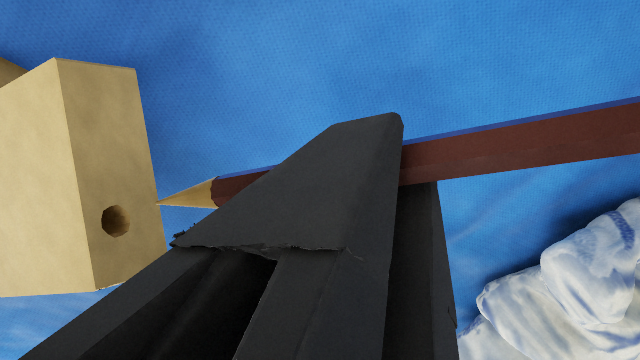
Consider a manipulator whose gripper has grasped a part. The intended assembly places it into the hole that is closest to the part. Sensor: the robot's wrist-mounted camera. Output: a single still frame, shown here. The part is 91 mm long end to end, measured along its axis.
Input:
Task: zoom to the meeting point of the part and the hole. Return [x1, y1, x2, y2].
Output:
[50, 90, 260, 300]
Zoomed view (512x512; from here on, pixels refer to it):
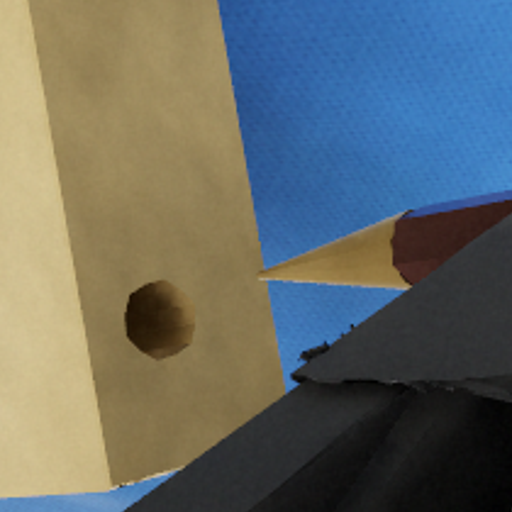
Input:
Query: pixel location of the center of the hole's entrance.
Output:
(161, 319)
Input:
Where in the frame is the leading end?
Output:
(258, 275)
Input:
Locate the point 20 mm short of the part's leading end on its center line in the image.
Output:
(421, 249)
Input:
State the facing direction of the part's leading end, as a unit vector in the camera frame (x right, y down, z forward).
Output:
[-0.84, 0.13, 0.52]
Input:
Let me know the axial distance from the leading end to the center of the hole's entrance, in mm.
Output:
18 mm
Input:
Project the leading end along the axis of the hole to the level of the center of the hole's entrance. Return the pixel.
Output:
(143, 300)
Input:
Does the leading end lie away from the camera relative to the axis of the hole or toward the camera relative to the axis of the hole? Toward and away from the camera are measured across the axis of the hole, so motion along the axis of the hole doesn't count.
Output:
Toward
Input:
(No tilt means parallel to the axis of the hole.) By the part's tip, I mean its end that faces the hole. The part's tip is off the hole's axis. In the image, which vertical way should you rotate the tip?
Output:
Down
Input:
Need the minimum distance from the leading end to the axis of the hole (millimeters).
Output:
3 mm
